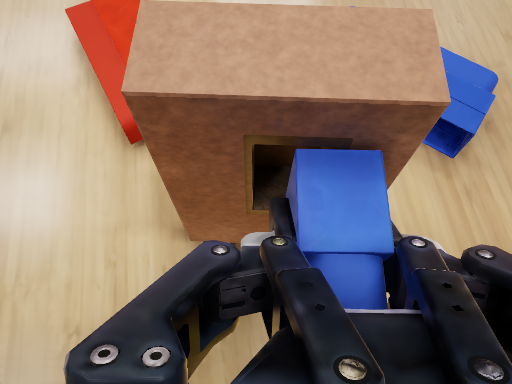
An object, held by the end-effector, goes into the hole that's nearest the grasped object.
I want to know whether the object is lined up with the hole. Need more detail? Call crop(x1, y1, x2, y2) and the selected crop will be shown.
crop(150, 70, 440, 360)
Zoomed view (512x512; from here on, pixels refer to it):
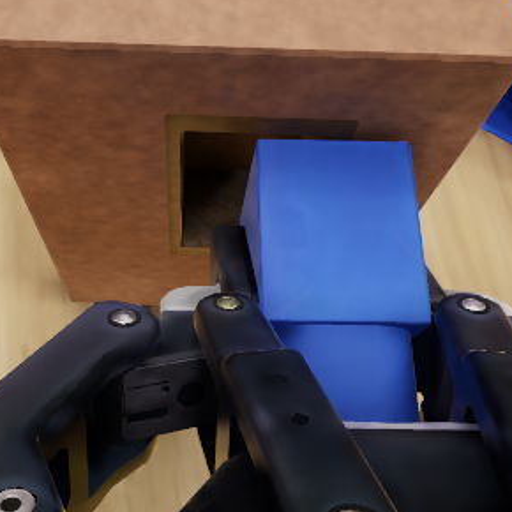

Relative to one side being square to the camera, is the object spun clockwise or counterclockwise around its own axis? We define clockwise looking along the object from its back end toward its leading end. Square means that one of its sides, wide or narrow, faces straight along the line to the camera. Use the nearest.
clockwise
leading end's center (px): (307, 204)

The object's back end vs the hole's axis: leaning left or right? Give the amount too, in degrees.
1 degree right
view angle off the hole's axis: 64 degrees
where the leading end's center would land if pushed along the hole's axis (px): (307, 198)
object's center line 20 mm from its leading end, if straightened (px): (310, 282)

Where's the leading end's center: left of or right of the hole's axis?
right

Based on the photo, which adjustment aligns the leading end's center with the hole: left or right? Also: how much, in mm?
14.9 mm left
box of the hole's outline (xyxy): [180, 130, 337, 251]
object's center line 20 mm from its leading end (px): (312, 282)

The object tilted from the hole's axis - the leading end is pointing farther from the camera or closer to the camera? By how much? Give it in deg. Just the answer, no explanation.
1 degree closer

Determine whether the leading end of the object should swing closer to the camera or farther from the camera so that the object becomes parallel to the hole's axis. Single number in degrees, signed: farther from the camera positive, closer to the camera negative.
1
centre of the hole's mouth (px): (246, 200)
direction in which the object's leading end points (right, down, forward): [0.01, -0.92, 0.40]
